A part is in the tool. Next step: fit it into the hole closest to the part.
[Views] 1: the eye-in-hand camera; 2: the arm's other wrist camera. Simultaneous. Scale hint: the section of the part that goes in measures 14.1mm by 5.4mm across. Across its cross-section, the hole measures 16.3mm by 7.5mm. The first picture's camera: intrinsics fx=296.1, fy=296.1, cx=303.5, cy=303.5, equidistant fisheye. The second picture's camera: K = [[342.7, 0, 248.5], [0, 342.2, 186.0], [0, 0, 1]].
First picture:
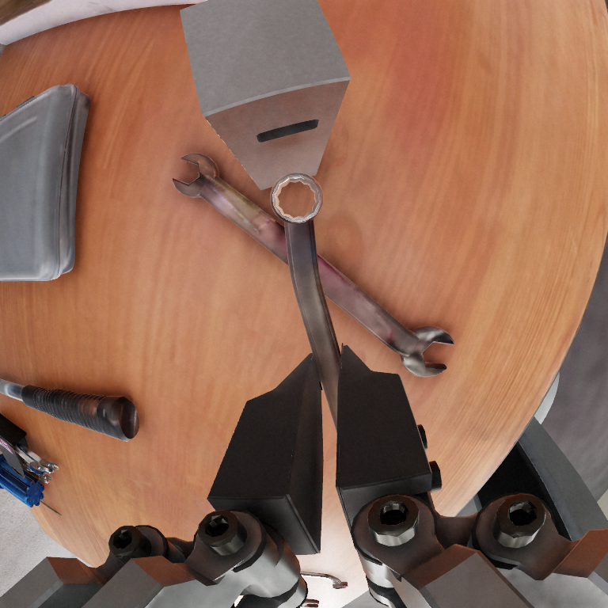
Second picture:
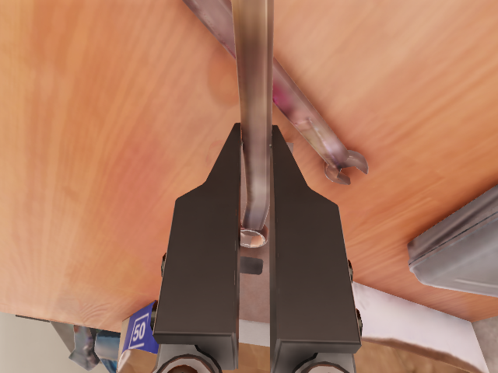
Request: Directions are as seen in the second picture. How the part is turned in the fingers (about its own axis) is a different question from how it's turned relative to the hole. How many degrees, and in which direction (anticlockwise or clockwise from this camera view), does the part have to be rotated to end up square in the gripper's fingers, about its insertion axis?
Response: 6.7°, anticlockwise

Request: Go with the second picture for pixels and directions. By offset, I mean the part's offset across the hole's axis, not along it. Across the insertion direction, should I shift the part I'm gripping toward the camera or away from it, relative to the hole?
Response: I should shift it toward the camera.

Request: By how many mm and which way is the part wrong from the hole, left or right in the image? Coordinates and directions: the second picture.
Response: 3.5 mm right

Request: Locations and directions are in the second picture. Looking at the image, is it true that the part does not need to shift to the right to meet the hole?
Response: Yes

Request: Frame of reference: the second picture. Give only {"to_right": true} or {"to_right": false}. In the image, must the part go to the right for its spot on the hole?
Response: {"to_right": false}
